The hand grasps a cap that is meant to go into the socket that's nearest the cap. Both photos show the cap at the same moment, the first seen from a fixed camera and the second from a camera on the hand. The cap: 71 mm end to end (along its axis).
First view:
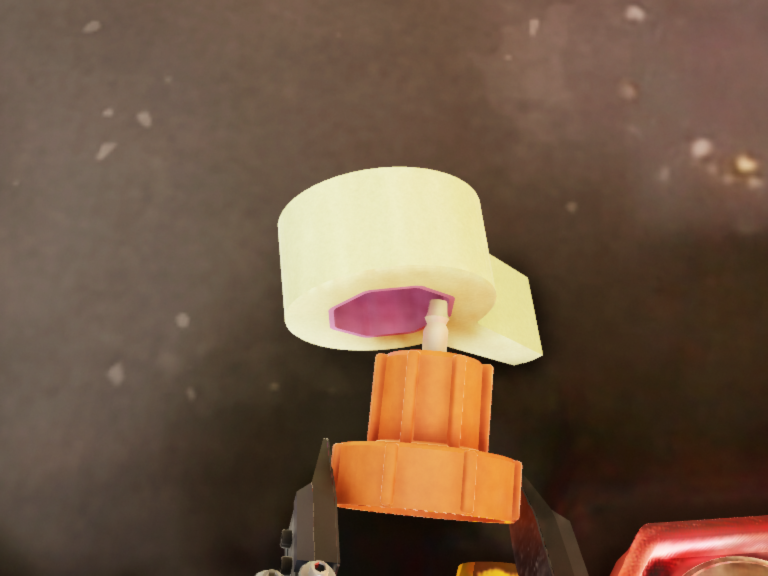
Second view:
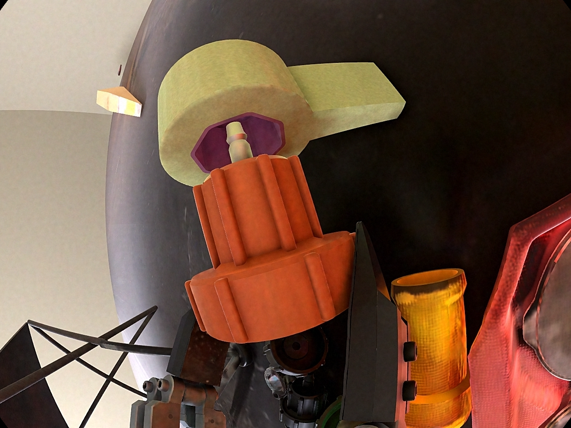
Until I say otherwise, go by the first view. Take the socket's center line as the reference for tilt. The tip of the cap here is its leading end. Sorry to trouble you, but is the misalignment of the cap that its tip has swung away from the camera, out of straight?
No
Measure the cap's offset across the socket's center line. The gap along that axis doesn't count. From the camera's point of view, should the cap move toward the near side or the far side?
Toward the far side.
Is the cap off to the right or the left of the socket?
It's off to the right.
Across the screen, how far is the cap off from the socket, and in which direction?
16.8 mm to the right
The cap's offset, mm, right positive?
16.8 mm
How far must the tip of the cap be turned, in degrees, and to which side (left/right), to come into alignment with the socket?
13 degrees, left
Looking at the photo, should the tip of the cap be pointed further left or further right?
It should be pointed further left.
